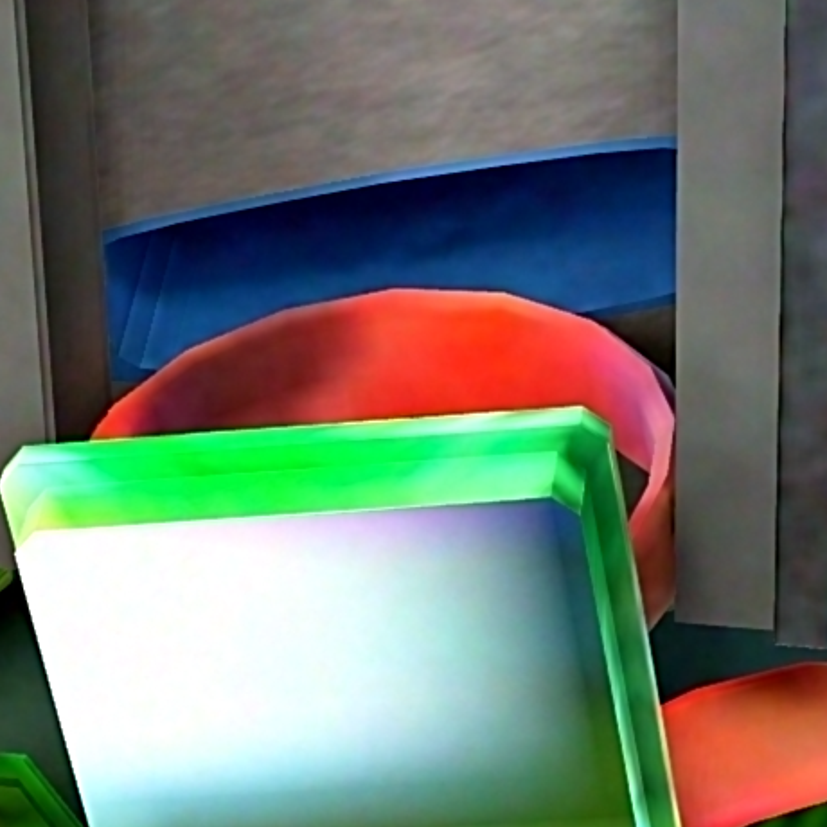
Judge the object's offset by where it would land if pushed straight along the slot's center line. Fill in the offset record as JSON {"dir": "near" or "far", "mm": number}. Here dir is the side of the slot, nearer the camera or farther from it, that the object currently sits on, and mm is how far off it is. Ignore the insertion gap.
{"dir": "far", "mm": 6.2}

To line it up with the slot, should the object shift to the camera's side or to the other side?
the camera's side

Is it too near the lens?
No

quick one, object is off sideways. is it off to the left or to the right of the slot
to the right
